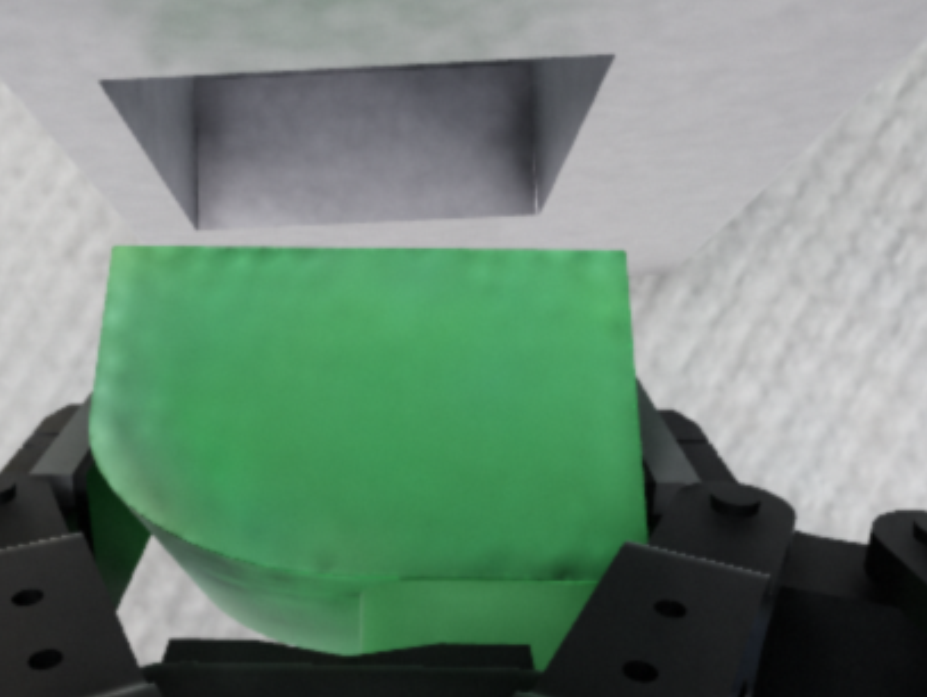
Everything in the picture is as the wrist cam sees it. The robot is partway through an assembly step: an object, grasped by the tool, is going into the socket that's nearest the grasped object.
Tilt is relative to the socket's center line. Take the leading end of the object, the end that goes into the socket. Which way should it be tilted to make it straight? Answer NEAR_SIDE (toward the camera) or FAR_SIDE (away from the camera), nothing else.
NEAR_SIDE

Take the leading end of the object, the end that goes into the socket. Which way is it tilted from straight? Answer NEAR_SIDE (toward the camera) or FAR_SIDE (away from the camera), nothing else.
FAR_SIDE

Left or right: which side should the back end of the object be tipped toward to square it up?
Right

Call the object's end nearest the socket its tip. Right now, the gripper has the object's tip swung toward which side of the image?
Right

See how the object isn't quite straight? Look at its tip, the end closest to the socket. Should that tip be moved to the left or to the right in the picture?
Left
